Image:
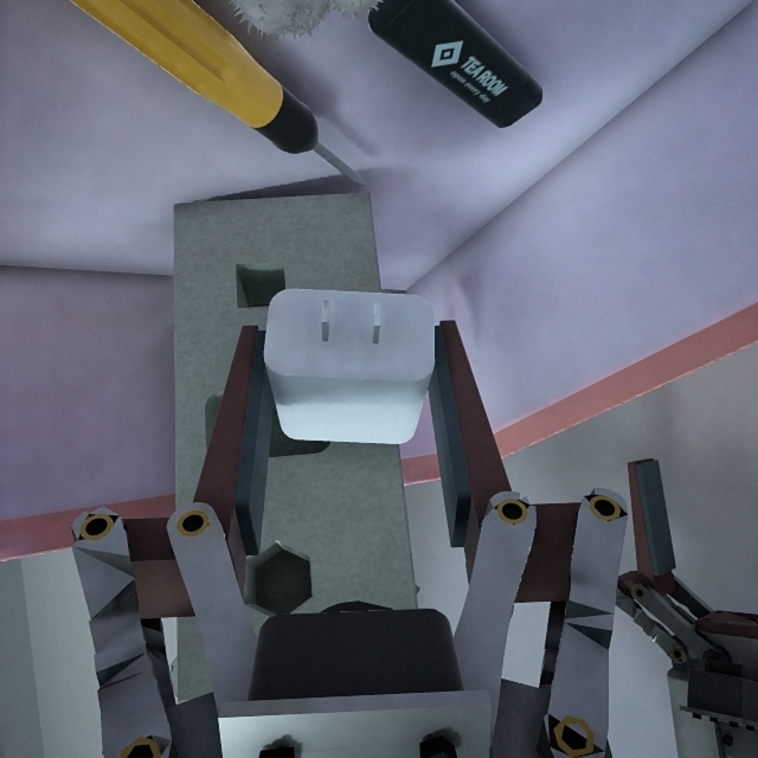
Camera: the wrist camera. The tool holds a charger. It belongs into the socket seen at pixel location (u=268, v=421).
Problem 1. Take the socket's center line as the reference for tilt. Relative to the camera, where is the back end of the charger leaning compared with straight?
Away from the camera

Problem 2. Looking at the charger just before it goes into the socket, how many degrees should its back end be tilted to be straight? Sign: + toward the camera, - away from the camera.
+5°

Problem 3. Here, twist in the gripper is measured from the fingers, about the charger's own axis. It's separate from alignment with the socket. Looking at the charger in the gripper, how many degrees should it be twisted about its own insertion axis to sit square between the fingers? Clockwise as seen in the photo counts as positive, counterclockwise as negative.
-4°

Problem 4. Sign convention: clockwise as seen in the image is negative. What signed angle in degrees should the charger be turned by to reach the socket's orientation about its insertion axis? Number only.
8

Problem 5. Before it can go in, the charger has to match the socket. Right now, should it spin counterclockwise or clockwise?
counterclockwise

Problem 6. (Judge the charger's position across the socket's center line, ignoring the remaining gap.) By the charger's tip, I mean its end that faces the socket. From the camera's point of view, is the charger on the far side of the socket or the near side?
The near side

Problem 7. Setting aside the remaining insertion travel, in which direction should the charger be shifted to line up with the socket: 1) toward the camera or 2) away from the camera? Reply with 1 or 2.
2

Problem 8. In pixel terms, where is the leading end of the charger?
(349, 406)

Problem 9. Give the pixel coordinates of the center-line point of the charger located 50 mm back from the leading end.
(350, 333)

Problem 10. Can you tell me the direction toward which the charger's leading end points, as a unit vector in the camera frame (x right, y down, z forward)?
[-0.05, 0.41, 0.91]

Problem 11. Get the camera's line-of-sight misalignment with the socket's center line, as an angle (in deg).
16°

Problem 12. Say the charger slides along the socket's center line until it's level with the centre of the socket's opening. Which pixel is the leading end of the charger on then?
(348, 424)

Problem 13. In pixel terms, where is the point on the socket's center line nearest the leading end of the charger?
(261, 402)
